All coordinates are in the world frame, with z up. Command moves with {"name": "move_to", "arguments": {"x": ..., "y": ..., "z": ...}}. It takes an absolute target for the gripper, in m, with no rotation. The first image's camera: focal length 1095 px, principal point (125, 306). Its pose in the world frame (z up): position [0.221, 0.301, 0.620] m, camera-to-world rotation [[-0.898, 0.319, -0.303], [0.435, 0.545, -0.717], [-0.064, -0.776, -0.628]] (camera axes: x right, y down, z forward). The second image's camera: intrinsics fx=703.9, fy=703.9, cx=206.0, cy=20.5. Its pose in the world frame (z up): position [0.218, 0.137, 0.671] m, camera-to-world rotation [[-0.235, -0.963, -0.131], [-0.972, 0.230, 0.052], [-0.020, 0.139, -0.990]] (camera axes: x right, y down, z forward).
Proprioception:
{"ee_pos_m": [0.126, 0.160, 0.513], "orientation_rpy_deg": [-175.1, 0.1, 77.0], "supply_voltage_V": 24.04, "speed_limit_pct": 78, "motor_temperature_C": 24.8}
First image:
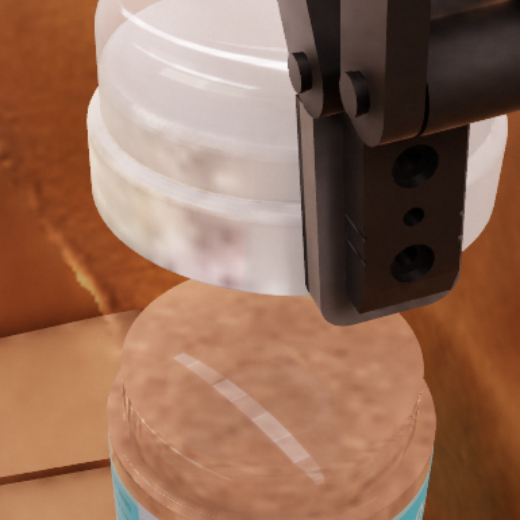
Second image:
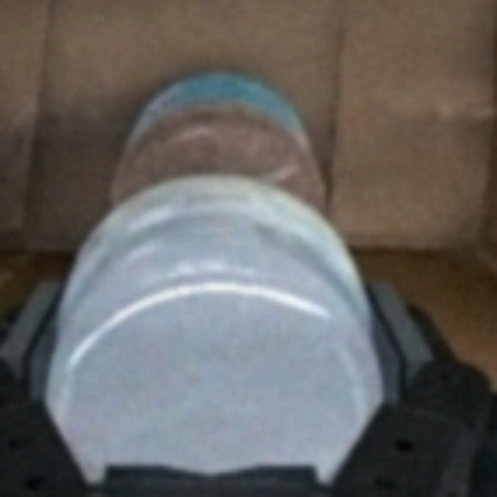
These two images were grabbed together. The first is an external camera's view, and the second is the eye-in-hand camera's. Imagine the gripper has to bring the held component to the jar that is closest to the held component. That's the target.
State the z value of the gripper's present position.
0.513

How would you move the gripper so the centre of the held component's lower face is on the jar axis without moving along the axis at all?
{"name": "move_to", "arguments": {"x": 0.128, "y": 0.159, "z": 0.513}}

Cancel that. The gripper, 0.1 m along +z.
{"name": "move_to", "arguments": {"x": 0.126, "y": 0.160, "z": 0.613}}
